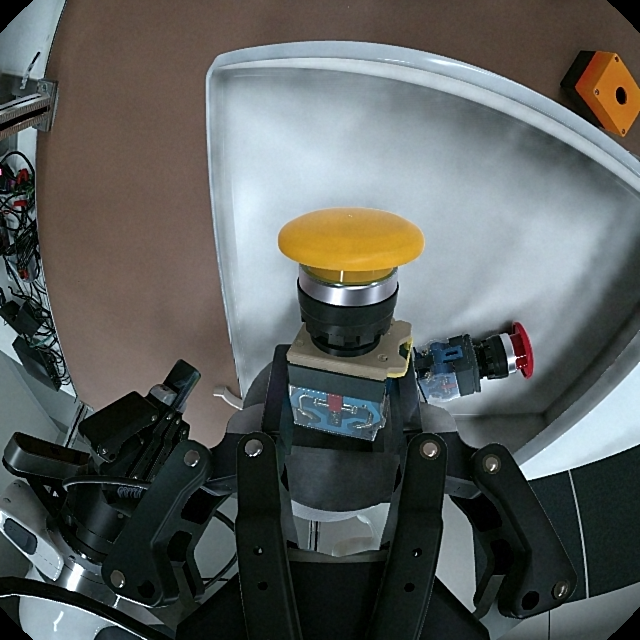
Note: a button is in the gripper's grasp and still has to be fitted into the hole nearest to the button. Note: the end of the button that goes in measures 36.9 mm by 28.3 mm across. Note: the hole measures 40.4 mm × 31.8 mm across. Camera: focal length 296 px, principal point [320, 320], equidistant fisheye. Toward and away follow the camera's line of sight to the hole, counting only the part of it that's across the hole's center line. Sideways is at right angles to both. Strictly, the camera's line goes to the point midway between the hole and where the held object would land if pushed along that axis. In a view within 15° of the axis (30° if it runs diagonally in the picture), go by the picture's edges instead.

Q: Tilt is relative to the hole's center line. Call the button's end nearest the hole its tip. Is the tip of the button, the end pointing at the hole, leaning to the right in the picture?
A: Yes
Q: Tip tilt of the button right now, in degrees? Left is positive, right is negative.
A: -10.5°
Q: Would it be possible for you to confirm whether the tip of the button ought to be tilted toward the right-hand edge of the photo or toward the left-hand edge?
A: It ought to be tilted toward the left-hand edge.
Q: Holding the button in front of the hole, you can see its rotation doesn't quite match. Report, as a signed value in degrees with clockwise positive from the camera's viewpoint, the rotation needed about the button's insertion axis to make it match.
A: -13.3 degrees
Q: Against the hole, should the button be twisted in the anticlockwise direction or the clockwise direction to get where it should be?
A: anticlockwise
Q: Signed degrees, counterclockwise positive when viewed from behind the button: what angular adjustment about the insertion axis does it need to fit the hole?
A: +13.3
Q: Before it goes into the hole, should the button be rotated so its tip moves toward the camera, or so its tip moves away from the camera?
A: It should be rotated so its tip moves away from the camera.
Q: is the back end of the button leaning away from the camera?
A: yes
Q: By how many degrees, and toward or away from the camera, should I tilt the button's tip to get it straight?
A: 6.1 degrees, away from the camera.
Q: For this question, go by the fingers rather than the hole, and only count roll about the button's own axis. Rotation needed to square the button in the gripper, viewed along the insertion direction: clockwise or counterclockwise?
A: Counterclockwise
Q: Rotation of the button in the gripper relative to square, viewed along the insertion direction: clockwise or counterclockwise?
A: Clockwise
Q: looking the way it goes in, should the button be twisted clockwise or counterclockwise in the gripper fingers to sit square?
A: counterclockwise
